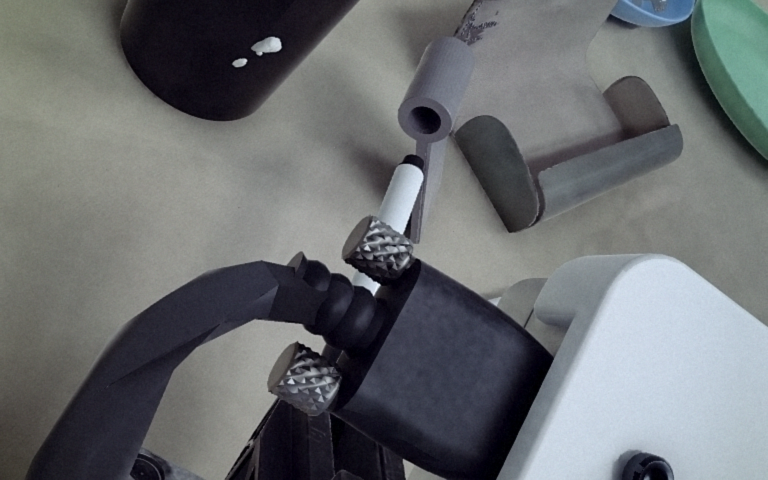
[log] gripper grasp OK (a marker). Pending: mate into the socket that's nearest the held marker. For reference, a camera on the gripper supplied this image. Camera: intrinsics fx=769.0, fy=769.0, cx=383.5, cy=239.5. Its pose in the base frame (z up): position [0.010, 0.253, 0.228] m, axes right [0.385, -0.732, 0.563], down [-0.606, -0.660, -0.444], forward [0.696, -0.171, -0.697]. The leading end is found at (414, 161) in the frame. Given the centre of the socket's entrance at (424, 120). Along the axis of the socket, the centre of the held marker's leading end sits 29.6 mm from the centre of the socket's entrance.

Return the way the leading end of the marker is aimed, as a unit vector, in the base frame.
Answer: [0.97, 0.20, 0.12]
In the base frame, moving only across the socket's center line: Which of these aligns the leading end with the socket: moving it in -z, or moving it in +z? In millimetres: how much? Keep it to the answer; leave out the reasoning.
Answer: -z, 7.1 mm
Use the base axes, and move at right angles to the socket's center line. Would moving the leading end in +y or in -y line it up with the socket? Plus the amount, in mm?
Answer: -y, 0.5 mm
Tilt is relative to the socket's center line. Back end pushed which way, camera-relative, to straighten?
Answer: Toward the camera.
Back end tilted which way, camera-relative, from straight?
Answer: Away from the camera.
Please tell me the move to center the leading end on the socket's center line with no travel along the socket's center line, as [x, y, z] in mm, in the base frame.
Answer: [0.1, -0.5, -7.1]
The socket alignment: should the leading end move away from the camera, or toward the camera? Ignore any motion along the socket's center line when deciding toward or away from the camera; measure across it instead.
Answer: away
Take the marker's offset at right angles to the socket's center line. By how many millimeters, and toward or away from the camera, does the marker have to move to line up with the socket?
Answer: 6.9 mm away from the camera.
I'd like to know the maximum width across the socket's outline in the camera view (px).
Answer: 34 px
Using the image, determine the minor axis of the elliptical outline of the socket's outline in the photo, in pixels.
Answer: 27 px
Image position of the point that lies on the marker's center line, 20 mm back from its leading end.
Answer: (396, 208)
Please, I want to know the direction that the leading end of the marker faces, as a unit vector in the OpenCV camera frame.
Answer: [0.30, -0.77, 0.56]
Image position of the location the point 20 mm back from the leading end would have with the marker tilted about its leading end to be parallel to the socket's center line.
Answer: (397, 202)
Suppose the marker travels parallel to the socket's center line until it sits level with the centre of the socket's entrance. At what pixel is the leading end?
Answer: (435, 108)
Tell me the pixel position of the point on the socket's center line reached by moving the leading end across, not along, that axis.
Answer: (402, 173)
